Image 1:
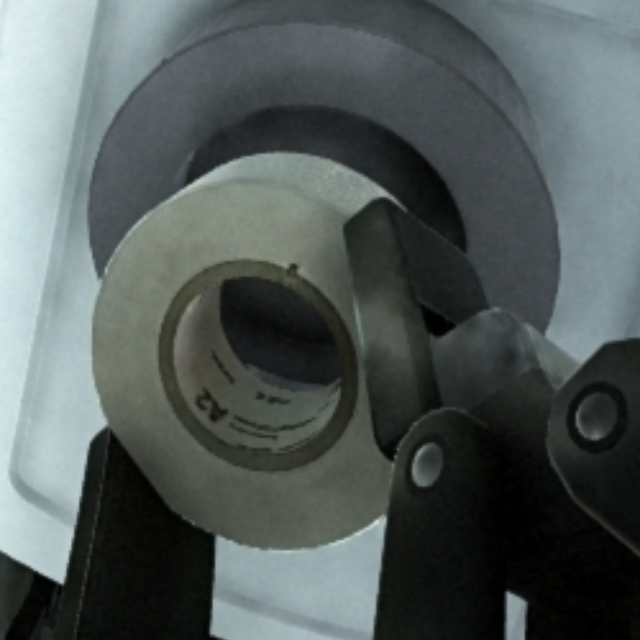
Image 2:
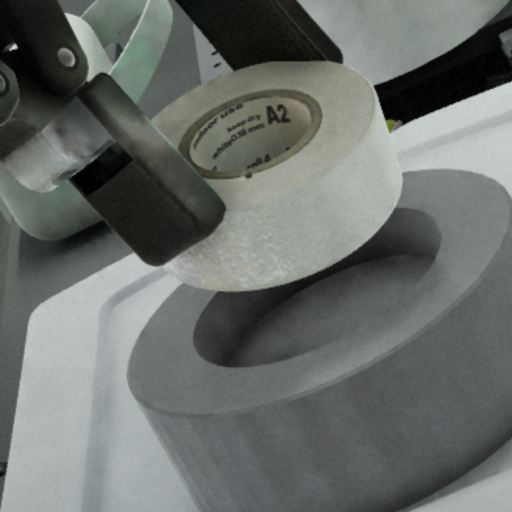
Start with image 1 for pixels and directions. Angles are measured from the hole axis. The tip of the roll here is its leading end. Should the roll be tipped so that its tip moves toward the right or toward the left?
Its tip should move toward the left.
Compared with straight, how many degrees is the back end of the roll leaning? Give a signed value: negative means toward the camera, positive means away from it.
-10°
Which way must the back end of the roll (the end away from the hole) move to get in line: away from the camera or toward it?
Away from the camera
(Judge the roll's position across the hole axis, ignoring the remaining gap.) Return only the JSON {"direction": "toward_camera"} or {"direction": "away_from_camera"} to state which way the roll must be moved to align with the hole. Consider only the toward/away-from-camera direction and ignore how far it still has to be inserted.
{"direction": "toward_camera"}
